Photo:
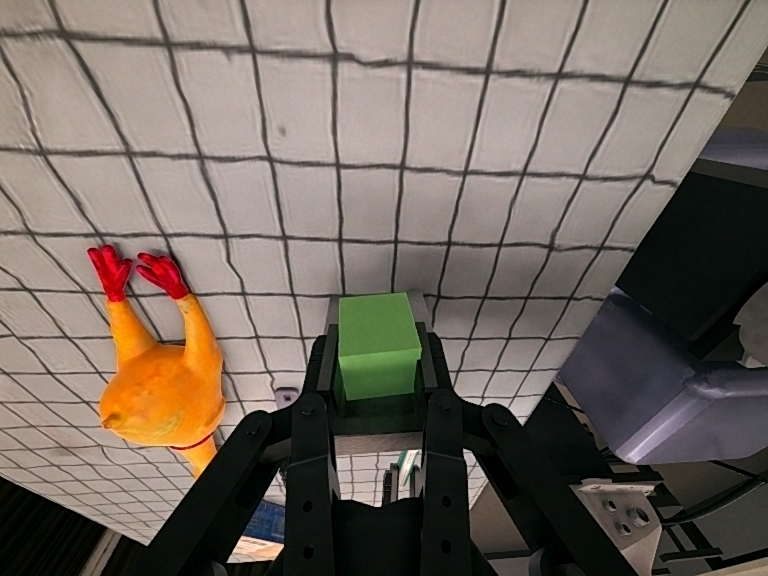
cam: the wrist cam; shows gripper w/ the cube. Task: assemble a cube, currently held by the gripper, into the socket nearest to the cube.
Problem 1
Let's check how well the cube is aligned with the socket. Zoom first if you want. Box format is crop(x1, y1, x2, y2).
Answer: crop(300, 270, 490, 460)
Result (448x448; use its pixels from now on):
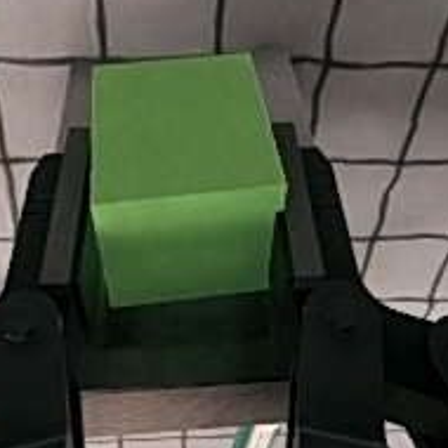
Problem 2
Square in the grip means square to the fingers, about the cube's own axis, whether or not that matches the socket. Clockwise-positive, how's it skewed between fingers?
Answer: -6°
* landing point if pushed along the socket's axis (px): (185, 241)
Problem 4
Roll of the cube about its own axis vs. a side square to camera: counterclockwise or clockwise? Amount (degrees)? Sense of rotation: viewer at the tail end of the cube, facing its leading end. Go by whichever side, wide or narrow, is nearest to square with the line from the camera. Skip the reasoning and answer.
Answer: counterclockwise, 4 deg
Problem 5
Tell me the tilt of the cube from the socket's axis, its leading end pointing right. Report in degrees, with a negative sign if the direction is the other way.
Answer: -1
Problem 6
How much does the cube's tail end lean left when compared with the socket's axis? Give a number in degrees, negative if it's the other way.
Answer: -1
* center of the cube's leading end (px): (184, 224)
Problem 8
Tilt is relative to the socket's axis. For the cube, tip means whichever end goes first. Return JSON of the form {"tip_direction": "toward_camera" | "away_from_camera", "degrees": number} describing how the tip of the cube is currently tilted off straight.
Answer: {"tip_direction": "away_from_camera", "degrees": 4}
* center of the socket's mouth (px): (183, 258)
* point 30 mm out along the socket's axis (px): (177, 168)
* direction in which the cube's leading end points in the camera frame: [0.01, 0.77, 0.64]
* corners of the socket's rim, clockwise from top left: (105, 195), (253, 186), (279, 336), (93, 349)
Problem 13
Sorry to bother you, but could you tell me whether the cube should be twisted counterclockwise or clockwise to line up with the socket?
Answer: Clockwise
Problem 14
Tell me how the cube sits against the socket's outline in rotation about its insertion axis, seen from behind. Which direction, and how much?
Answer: Counterclockwise, 3 degrees
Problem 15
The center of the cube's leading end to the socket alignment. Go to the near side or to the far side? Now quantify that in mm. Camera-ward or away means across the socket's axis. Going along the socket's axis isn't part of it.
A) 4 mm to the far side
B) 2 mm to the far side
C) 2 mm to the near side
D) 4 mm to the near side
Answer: D
